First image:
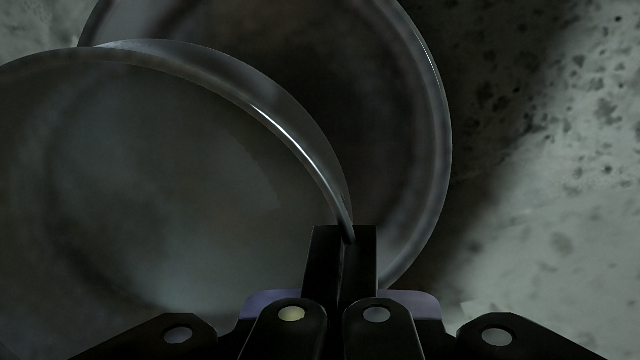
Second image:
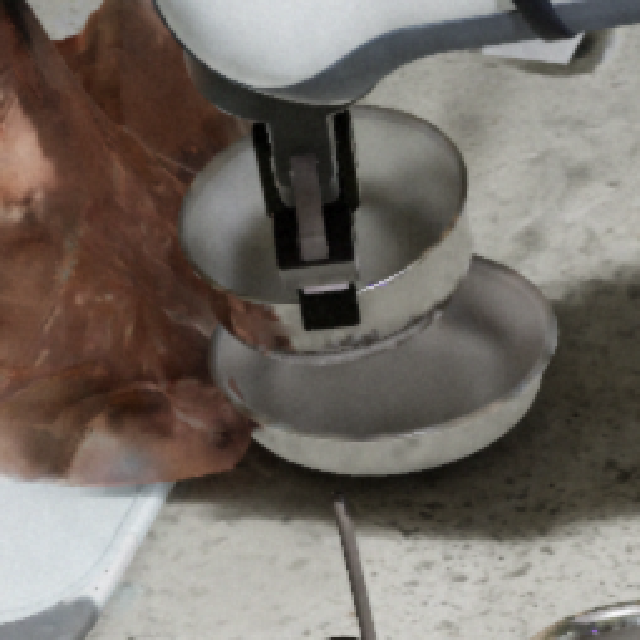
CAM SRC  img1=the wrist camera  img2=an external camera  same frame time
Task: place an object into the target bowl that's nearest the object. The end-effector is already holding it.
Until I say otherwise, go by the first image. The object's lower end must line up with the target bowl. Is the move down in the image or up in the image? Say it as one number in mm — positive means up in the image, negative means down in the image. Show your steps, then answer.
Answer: Leading end at [188, 198], target bowl at [242, 147]
Gap along the axis ≈ 18.4 mm
Pushed straight in, it lands at [214, 180]
Its miss has a component of 35.7 px down in the image
Scale that way ≈ 2.87 px/mm
Offset = 35.7 / 2.87 = 12.4 mm
=> 12.4

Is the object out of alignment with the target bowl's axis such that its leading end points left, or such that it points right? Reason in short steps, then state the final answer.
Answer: Leading end at [188, 198]
30 mm back along its center line: [151, 250]
If it were straight, that would be at [134, 237]
The difference has a component of 15.3 px right
At about 3.41 px/mm, that's 15.3 / 3.41 = 4.5 mm
Its back end leans asin(4.5 / 30) = 9° that way, so its leading end points left
=> Left

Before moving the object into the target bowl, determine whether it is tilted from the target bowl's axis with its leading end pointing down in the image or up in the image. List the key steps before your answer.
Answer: Leading end at [188, 198]
30 mm back along its center line: [151, 250]
If it were straight, that would be at [134, 237]
The difference has a component of 12.0 px down in the image
At about 3.5 px/mm, that's 12.0 / 3.5 = 3.4 mm
Its back end leans asin(3.4 / 30) = 7° that way, so its leading end points up in the image
=> Up

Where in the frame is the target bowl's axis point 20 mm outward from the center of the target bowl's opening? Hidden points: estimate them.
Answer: [216, 164]

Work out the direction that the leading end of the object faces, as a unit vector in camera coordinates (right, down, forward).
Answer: [0.12, -0.42, 0.90]

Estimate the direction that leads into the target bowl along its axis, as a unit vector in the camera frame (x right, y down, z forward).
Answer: [0.27, -0.31, 0.91]

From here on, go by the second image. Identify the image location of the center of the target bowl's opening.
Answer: [382, 338]

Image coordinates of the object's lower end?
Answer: [345, 285]

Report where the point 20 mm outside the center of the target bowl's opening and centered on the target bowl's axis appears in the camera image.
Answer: [377, 294]

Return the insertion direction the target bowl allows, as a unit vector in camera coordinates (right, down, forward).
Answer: [0.07, 0.81, 0.58]

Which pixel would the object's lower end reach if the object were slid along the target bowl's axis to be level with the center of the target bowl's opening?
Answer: [349, 325]

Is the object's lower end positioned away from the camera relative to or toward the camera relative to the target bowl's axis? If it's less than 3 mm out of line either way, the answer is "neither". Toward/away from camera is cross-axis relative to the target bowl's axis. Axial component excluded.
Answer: Away

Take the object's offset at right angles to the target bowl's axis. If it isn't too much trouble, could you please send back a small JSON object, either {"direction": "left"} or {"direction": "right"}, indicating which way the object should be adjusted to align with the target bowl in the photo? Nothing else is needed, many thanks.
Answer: {"direction": "right"}

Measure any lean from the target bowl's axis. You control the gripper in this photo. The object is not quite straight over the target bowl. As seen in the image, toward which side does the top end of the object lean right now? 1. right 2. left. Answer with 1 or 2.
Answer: 2
